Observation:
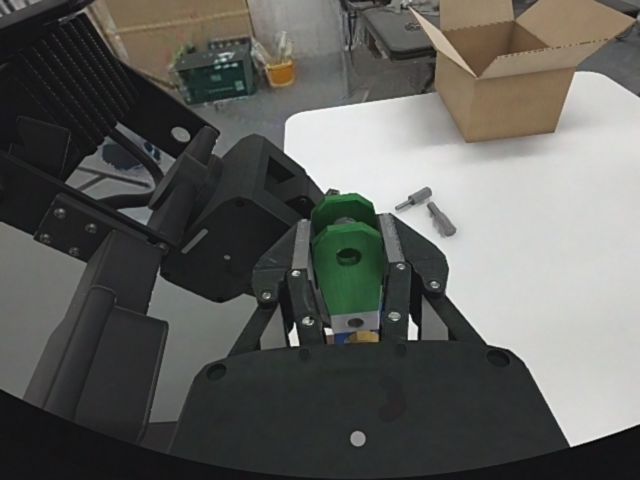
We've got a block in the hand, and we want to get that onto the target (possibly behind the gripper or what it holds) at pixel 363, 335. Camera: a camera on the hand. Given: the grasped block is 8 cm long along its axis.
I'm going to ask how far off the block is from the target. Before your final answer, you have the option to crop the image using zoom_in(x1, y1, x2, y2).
zoom_in(300, 240, 420, 360)
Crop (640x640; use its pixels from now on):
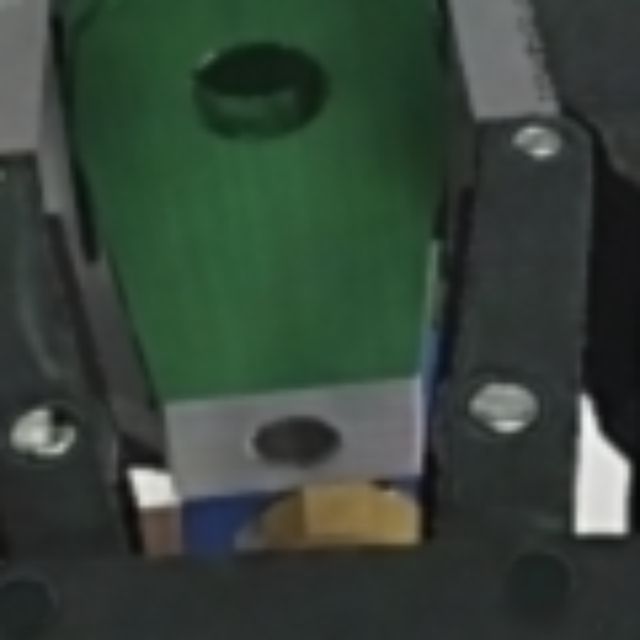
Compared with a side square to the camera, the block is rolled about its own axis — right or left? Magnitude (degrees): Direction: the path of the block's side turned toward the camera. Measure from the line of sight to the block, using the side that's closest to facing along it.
Right, 1 deg
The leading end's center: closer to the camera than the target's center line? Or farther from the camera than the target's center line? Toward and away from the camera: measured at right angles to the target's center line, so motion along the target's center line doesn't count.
Closer
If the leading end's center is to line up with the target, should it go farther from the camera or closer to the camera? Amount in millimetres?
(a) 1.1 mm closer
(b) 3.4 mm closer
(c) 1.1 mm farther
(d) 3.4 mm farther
d
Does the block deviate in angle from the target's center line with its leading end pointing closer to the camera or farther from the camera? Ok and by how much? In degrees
0 deg
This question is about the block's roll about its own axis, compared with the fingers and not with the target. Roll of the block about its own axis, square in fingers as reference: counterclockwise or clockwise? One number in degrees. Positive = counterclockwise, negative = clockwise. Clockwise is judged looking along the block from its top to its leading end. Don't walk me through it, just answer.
2
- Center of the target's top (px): (336, 509)
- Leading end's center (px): (289, 411)
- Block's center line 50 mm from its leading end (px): (255, 99)
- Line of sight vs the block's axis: 33 deg
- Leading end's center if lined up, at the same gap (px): (324, 381)
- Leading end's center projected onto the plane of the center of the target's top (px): (304, 538)
